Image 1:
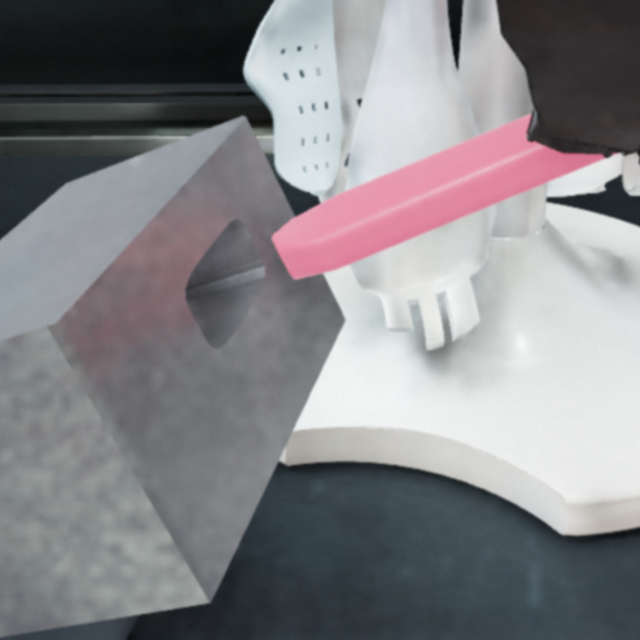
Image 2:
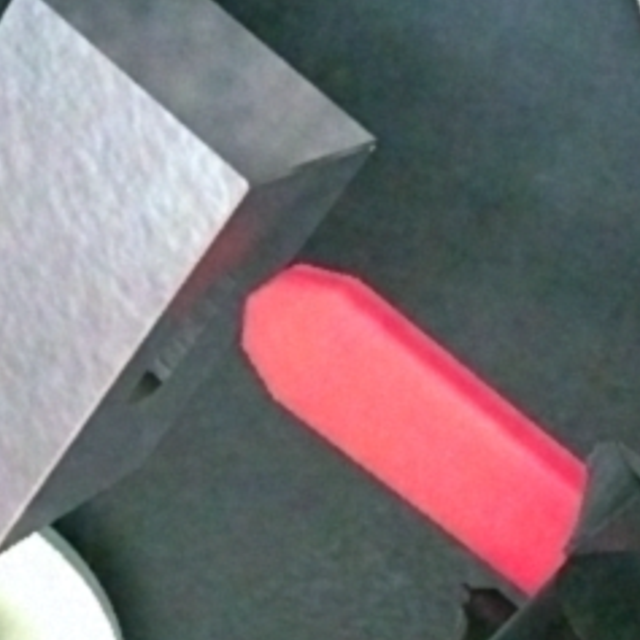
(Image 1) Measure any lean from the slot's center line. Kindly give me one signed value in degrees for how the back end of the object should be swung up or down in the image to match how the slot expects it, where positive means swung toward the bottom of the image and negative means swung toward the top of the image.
+3°
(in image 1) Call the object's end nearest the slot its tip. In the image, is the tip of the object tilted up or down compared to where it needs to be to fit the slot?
down
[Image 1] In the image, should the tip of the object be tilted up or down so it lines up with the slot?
up
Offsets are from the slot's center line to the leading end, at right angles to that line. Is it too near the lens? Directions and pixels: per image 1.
No
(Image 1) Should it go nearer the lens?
Yes
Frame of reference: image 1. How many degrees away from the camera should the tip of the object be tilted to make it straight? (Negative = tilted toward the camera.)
2°
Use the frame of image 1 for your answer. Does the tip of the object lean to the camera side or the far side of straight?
It leans to the camera side, by 2°.
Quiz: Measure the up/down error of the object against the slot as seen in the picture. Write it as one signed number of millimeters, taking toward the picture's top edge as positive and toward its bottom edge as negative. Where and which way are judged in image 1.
+1.8 mm
